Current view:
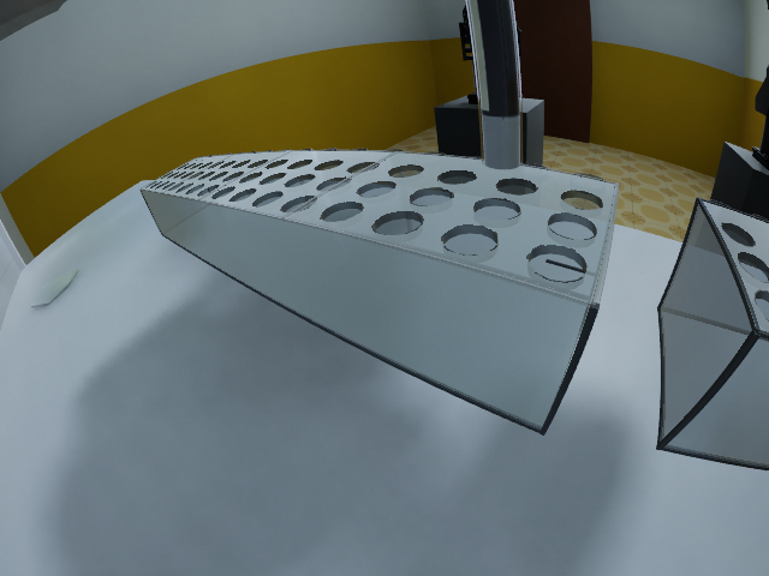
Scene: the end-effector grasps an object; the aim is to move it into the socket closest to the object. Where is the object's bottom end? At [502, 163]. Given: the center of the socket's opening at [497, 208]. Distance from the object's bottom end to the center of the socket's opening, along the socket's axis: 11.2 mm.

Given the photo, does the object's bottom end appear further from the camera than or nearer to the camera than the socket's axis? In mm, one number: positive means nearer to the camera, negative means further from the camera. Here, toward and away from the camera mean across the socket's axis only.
-1.4

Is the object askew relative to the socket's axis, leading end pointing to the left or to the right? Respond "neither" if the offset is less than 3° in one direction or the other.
neither

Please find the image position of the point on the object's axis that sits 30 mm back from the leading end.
[493, 32]

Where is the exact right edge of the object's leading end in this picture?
[523, 164]

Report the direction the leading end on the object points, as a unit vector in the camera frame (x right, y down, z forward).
[0.17, 0.76, 0.63]

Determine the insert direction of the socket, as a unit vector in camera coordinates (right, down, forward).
[0.15, 0.76, 0.63]

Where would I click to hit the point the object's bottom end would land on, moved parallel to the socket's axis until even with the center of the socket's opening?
[501, 206]

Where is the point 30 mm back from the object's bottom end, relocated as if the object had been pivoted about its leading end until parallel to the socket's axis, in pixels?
[495, 32]
